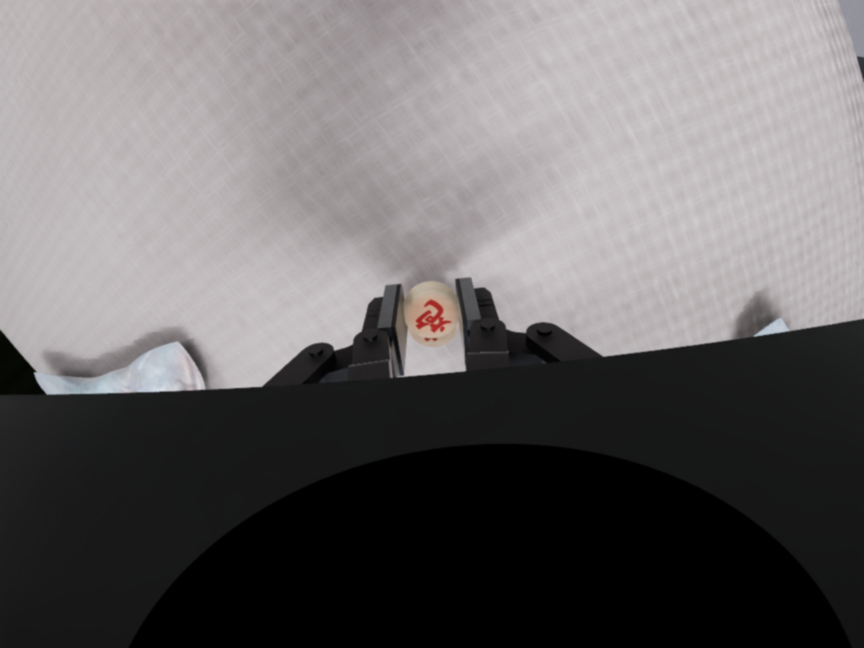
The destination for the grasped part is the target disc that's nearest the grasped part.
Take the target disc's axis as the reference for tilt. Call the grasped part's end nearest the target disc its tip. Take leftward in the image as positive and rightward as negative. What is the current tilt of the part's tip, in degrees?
4°
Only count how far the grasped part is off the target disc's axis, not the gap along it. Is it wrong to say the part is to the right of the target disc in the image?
Yes
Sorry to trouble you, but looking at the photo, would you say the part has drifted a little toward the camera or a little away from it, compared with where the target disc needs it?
toward
